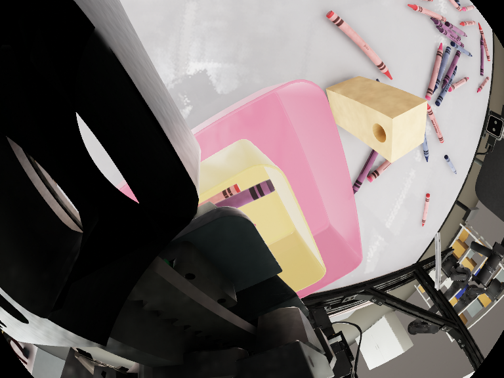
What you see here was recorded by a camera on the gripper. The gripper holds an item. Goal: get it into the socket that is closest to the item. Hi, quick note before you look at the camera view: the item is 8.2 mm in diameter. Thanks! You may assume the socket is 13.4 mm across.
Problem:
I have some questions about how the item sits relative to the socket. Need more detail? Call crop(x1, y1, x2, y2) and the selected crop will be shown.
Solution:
crop(180, 20, 430, 270)
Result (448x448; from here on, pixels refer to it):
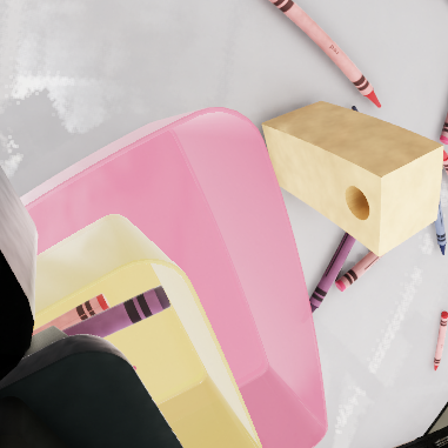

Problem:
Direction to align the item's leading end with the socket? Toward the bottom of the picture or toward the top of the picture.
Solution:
down

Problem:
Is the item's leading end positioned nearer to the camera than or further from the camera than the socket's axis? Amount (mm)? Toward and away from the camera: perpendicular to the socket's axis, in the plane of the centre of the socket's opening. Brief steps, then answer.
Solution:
Leading end at (166, 295), socket at (357, 203)
Gap along the axis ≈ 77.9 mm
Pushed straight in, it lands at (349, 200)
Its miss has a component of 5.4 px further from the camera
Scale that way ≈ 1.44 px/mm
Offset = 5.4 / 1.44 = 3.8 mm
Answer: further, 3.8 mm
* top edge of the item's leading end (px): (161, 284)
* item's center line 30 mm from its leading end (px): (85, 332)
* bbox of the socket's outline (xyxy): [345, 185, 369, 220]
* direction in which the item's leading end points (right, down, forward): [0.90, -0.42, -0.11]
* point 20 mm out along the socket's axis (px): (317, 224)
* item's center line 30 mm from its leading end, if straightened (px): (86, 335)
